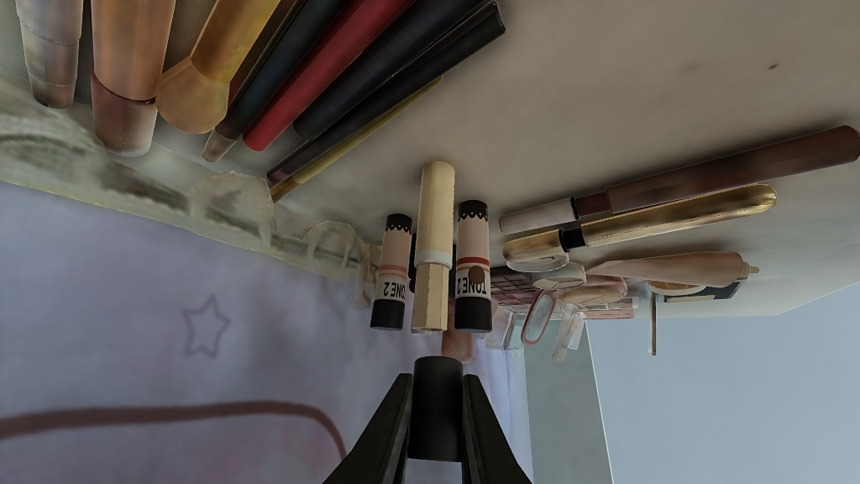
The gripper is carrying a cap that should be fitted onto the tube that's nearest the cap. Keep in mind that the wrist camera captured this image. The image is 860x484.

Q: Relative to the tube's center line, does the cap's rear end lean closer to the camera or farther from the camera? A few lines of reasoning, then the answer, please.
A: If it were straight, the cap would be seen about 90° from end-on
It's seen about 76° from end-on
Its rear end leans 90 - 76 = 14° closer to the camera, so its leading end points farther from the camera
Answer: Closer

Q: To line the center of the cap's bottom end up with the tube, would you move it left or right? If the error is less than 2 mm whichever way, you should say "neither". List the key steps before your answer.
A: Leading end at [438, 362], tube at [429, 329]
Gap along the axis ≈ 11.8 mm
Pushed straight on, it lands at [440, 330]
Its miss has a component of 10.9 px right
Scale that way ≈ 2.5 px/mm
Offset = 10.9 / 2.5 = 4.4 mm
Answer: Left

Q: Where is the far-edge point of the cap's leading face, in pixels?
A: [438, 368]

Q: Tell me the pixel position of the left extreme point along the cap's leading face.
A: [414, 360]

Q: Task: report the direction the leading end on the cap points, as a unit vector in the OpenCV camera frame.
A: [0.06, -0.78, 0.62]
